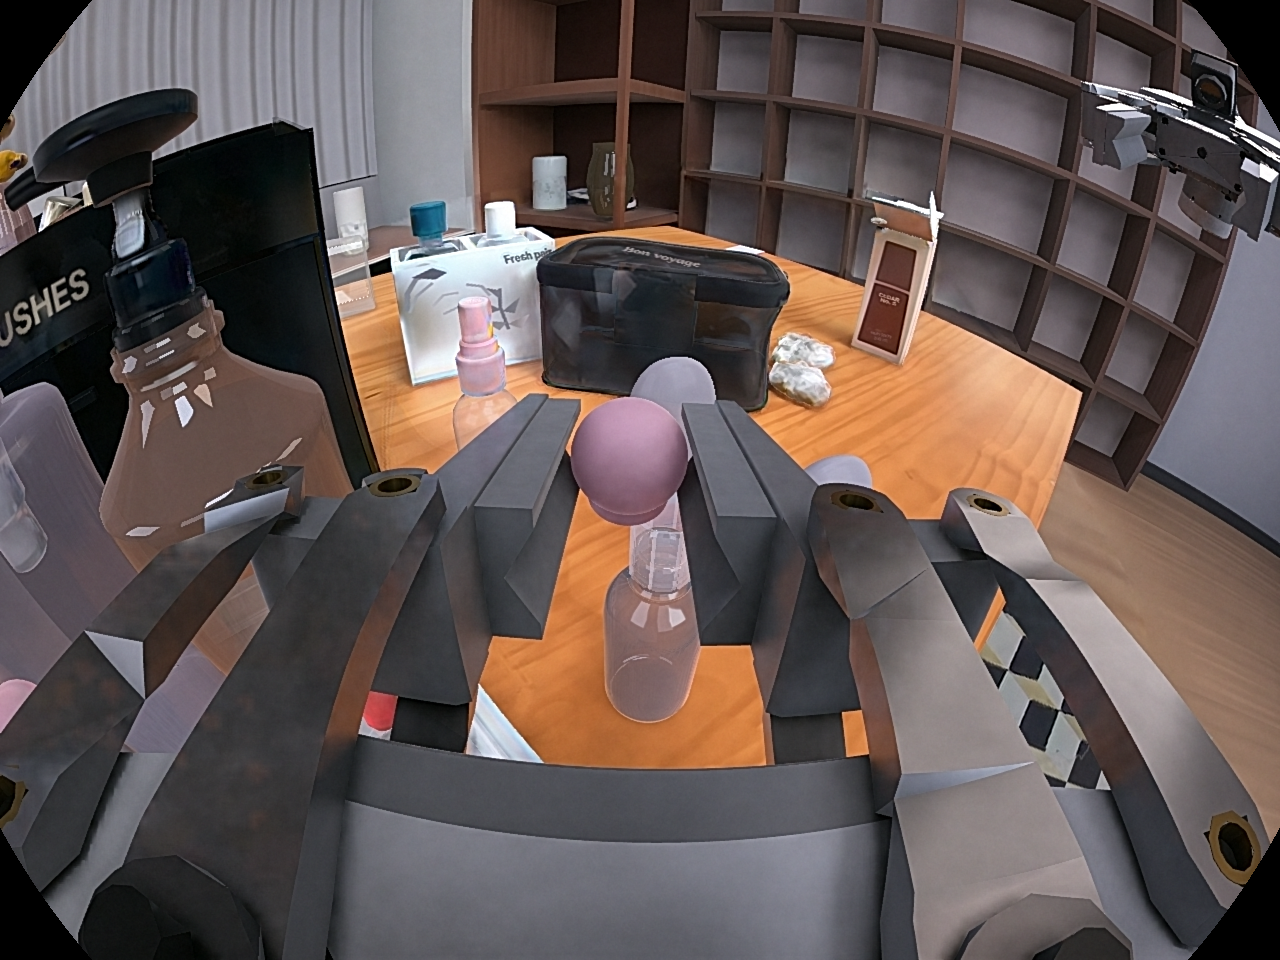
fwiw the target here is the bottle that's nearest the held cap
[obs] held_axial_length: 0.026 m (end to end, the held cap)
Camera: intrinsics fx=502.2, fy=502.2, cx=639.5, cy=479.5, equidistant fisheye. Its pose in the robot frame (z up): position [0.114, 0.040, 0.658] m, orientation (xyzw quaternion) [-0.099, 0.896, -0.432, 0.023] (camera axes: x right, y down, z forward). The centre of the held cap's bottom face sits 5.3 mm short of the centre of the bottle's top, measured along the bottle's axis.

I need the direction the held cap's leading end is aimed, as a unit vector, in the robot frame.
[0.04, -0.22, -0.98]
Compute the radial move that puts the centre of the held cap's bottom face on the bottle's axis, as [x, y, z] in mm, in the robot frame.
[-9.5, -2.0, 0.0]
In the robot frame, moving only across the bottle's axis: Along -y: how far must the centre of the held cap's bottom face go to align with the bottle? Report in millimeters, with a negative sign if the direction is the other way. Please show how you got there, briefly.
Move right ≈ 9.7 mm, along [-0.99, -0.14, 0.00]
Move farther from the camera ≈ 0.7 mm, along [0.14, -0.99, 0.00]
y: 9.7 × -0.14 + 0.7 × -0.99 = -2.1 mm
Answer: 2.1
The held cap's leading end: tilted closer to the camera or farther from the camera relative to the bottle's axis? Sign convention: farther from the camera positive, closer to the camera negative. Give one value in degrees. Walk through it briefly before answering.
If it were straight, the held cap would be seen about 50° from end-on
It's seen about 37° from end-on
Its tail end leans 50 - 37 = 13° closer to the camera, so its leading end points farther from the camera
Answer: 13
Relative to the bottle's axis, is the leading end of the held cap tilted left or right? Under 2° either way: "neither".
neither
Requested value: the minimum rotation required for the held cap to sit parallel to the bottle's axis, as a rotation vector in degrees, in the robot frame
[13, 2, 0]
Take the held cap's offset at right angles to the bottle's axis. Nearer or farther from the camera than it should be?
nearer
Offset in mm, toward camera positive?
0.7 mm
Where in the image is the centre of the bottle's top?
(667, 510)
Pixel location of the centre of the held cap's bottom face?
(628, 492)
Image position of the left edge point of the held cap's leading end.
(587, 489)
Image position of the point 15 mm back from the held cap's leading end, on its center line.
(629, 449)
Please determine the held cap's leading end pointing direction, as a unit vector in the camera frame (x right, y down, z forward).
[-0.04, 0.62, 0.78]
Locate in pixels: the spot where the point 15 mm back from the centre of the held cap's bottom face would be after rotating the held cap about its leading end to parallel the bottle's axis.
(630, 439)
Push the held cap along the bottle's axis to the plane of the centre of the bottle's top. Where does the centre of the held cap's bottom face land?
(627, 509)
